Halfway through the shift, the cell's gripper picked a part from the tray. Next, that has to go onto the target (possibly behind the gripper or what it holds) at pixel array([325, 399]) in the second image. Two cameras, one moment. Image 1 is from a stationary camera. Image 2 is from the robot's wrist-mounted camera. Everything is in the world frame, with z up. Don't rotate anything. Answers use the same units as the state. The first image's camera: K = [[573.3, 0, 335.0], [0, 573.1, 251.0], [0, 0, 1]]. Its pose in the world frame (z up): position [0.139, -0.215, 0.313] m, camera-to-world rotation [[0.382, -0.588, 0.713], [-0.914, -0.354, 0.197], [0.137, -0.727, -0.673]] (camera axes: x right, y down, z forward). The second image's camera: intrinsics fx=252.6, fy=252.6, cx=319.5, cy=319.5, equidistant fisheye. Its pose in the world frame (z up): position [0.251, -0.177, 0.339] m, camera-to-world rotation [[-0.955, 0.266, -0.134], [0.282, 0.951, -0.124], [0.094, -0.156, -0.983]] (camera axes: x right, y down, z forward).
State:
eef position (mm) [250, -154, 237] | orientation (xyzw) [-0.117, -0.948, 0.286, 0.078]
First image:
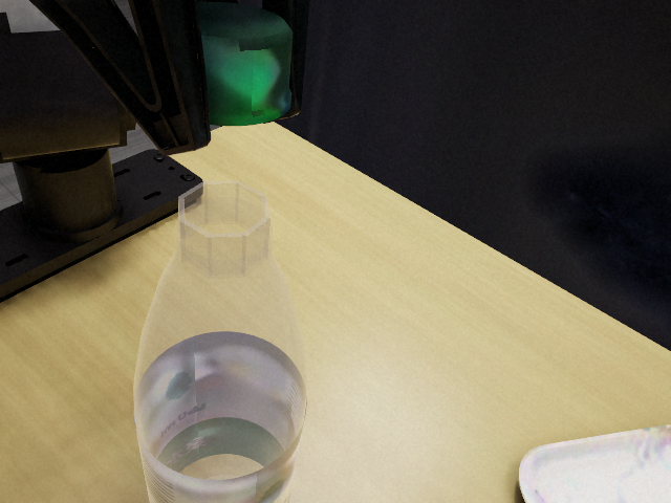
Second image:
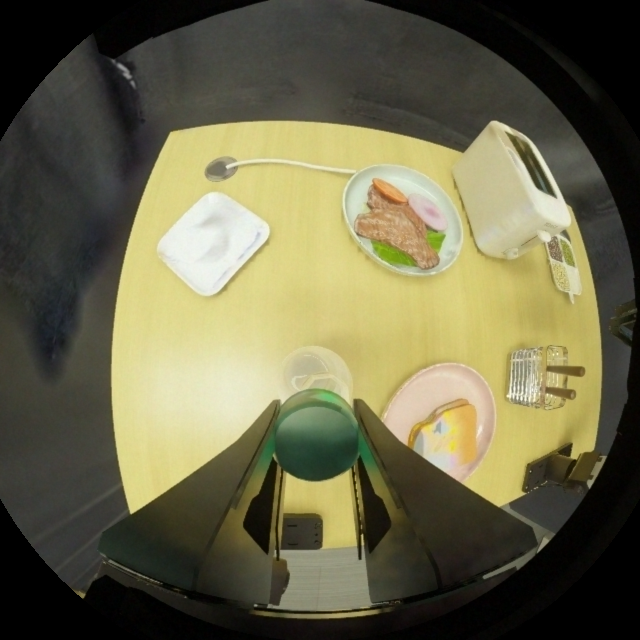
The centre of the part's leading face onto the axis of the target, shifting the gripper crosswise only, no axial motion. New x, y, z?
[241, -159, 237]
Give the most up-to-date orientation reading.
[-0.117, -0.948, 0.286, 0.078]
